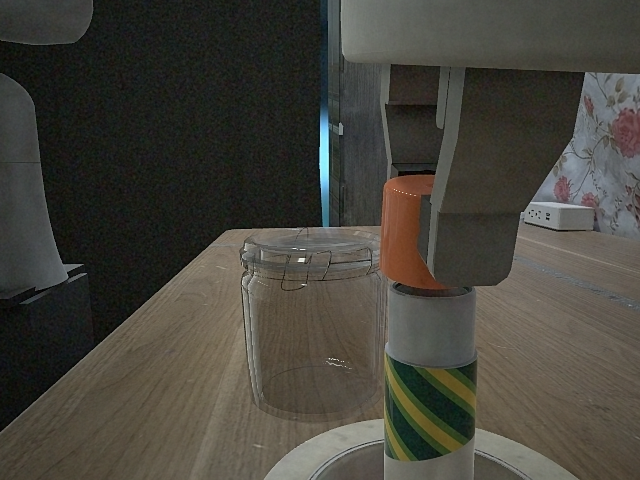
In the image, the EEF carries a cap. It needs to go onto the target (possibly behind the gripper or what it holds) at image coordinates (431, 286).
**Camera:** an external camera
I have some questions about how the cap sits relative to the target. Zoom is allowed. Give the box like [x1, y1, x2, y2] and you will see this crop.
[300, 160, 510, 370]
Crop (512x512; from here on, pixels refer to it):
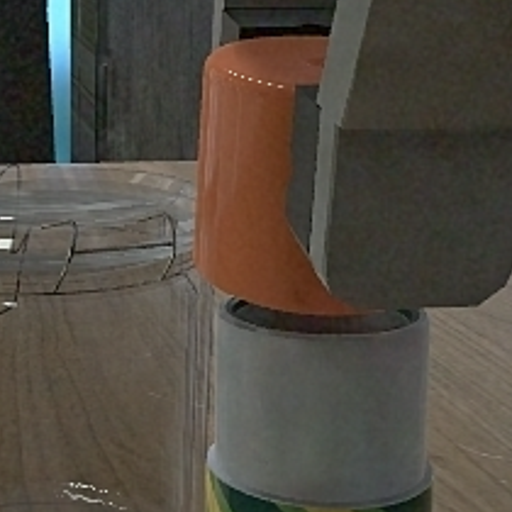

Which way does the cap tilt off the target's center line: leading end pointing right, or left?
left

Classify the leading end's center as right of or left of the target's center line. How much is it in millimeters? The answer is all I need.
left, 1.7 mm

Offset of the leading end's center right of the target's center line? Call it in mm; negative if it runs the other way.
-1.7

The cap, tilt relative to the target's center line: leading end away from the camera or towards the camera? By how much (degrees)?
away, 11 degrees

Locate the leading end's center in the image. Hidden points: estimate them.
x=307, y=264

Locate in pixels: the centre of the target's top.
x=320, y=308

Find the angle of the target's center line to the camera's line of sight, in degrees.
76 degrees

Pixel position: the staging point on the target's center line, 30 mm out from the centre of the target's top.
x=325, y=50

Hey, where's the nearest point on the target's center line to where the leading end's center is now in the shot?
x=321, y=264

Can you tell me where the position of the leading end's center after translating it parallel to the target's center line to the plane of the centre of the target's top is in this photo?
x=306, y=308
